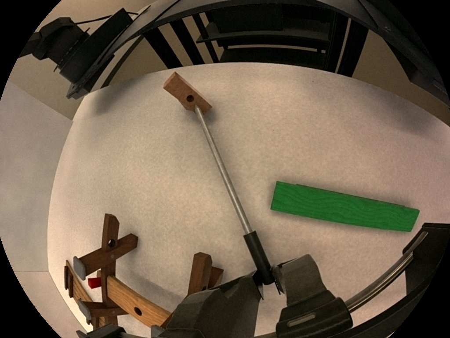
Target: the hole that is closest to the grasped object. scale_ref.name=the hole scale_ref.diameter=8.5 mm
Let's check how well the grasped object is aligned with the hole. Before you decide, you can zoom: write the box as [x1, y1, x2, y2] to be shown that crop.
[140, 50, 240, 150]
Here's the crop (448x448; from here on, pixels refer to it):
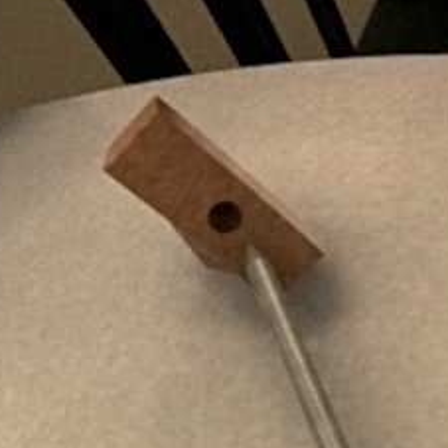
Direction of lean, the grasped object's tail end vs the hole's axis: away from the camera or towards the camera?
Away
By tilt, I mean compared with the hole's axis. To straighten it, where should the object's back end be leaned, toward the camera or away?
It should be leaned toward the camera.
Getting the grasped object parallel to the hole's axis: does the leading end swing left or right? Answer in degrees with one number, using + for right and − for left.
1
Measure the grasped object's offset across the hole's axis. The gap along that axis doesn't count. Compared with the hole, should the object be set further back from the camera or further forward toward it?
Further forward
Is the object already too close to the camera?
No
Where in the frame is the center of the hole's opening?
(225,217)
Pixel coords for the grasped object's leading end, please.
(250,248)
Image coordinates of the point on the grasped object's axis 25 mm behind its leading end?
(280,320)
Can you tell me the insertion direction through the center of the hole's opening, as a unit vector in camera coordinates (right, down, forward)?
[-0.28, -0.66, 0.70]
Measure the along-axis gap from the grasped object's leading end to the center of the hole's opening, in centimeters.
0.23
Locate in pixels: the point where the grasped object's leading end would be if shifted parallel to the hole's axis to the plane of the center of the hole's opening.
(249,245)
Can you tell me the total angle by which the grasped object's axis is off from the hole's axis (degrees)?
24
